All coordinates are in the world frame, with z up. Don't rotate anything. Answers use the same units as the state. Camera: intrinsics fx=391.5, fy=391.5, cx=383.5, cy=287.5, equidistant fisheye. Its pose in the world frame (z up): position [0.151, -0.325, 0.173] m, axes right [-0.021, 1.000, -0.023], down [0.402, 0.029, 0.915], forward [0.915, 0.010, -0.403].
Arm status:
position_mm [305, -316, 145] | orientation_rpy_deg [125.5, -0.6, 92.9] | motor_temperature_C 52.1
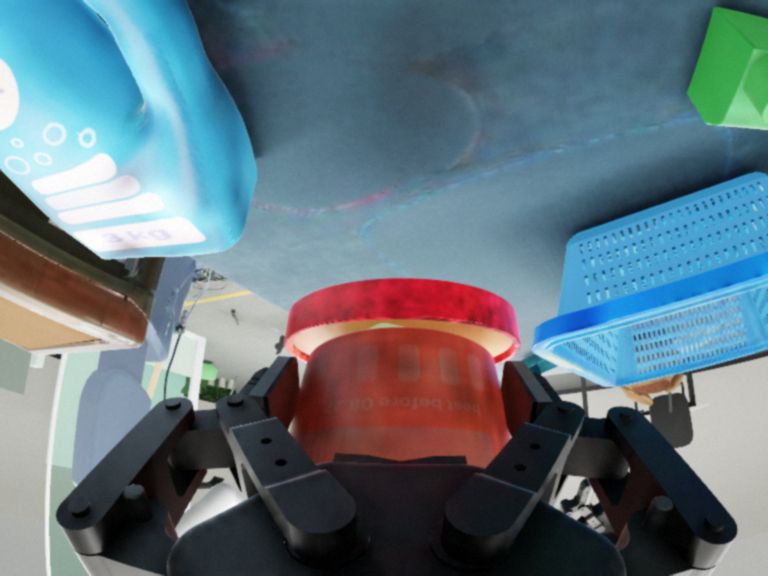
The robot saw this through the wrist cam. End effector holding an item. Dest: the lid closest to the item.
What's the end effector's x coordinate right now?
305 mm
